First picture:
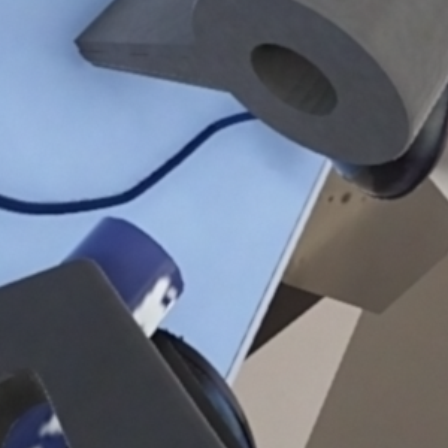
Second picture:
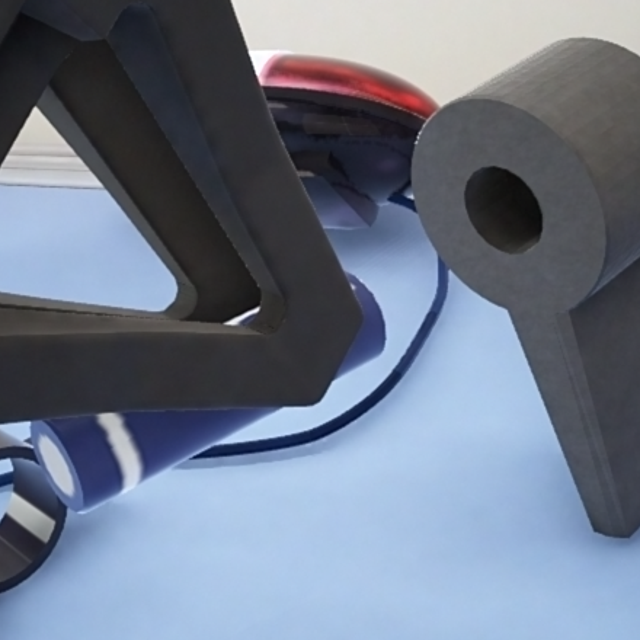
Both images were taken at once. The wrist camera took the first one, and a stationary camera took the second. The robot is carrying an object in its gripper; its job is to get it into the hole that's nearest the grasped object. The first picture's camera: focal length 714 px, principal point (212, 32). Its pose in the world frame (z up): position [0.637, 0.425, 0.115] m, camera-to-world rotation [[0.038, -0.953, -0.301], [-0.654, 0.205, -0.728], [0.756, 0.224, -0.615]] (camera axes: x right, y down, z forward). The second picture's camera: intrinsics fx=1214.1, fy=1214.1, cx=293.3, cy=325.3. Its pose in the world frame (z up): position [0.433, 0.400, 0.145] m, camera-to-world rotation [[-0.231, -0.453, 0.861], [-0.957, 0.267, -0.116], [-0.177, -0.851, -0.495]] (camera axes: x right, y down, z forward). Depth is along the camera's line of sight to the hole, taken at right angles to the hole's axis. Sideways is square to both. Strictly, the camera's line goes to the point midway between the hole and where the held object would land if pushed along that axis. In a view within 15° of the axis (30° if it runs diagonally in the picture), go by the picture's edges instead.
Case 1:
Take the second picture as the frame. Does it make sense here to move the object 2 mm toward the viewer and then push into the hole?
Not yet. Tilt the object's tail end 7° toward the bottom of the picture and 4° toward the viewer, pivoting on its leading end. Then make that move, and push it straight in.
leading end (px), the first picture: (147, 246)
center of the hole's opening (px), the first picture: (292, 80)
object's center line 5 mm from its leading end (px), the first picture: (122, 277)
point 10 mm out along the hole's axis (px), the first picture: (255, 129)
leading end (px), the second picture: (361, 311)
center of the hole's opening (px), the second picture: (502, 210)
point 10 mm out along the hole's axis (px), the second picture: (463, 237)
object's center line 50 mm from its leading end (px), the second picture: (56, 464)
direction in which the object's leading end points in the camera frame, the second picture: [0.78, -0.39, 0.48]
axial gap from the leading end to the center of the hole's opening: 32 mm
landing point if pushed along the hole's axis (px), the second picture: (496, 218)
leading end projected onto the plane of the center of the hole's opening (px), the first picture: (281, 71)
